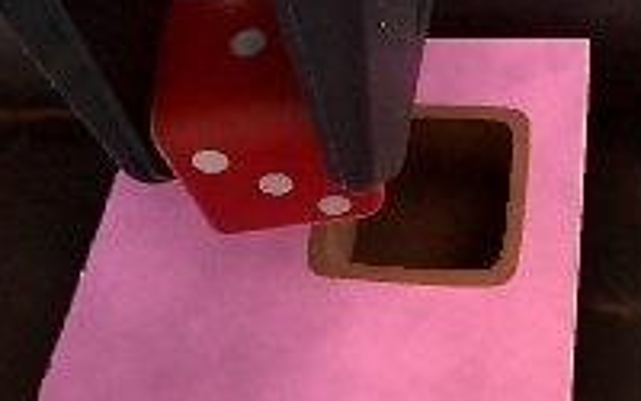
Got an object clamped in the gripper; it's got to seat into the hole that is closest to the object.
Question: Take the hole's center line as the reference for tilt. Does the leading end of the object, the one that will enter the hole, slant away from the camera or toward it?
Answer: toward

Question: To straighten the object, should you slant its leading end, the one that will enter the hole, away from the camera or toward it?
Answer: away

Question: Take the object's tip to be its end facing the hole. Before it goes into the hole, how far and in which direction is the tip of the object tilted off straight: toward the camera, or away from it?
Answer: 2.6° toward the camera

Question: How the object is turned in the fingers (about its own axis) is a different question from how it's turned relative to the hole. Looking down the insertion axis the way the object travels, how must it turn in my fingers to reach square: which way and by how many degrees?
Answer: Clockwise, 12.1 degrees

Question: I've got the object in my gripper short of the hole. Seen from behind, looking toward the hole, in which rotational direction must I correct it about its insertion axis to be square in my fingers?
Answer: Clockwise

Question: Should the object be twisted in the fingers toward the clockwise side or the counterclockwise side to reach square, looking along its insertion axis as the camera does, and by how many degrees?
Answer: the clockwise side, 12.1 degrees

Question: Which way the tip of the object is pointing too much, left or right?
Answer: It points too much to the left.

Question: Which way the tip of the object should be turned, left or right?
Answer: It should be turned to the right.

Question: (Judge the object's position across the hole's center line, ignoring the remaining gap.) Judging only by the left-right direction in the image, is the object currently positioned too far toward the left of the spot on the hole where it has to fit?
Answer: Yes

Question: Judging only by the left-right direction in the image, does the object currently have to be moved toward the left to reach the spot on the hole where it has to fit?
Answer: No

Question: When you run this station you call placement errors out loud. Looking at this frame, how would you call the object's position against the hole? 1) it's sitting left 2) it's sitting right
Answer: 1

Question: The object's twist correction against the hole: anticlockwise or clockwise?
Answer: The twist correction is clockwise.

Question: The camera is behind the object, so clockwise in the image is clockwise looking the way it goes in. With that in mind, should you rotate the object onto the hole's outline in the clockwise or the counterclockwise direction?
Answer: Rotate it in the clockwise direction.

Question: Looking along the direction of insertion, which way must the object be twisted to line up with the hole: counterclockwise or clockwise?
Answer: clockwise
